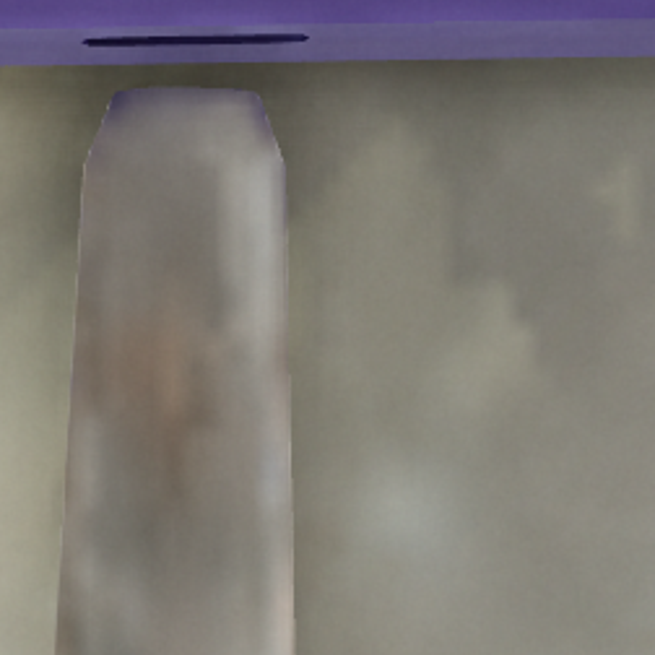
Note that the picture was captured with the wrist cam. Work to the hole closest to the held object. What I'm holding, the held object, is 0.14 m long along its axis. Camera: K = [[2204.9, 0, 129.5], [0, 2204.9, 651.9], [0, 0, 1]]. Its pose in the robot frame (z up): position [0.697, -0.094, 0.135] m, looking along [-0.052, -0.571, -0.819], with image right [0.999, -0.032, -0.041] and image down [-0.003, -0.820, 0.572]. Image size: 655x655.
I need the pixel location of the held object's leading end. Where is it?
[185, 92]
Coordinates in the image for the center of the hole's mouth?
[195, 40]
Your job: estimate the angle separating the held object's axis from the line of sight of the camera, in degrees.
68.5 deg
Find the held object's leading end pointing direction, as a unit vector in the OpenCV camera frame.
[0.02, -0.99, 0.13]
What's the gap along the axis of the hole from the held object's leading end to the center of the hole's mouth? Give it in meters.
0.0024 m
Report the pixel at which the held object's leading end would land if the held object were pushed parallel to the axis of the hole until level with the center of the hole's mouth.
[185, 47]
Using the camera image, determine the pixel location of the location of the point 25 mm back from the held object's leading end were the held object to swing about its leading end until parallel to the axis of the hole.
[187, 550]
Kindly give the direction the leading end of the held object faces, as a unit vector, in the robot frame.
[0.02, 0.74, -0.67]
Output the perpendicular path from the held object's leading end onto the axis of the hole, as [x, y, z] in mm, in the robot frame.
[0.5, 0.9, 1.4]
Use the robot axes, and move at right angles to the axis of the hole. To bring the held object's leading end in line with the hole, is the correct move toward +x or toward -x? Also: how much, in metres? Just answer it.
+x, 0.0005 m
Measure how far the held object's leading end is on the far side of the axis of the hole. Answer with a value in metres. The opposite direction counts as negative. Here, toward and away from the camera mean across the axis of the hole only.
0.0016
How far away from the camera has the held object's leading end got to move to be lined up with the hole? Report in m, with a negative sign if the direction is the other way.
-0.0016
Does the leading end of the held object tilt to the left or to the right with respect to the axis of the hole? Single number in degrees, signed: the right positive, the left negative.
1.4
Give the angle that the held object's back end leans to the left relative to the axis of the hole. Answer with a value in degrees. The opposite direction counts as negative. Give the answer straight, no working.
1.4
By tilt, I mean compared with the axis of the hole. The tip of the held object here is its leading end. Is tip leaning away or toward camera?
away
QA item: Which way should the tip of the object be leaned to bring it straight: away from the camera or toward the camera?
The tip should be leaned 10.7° toward the camera.
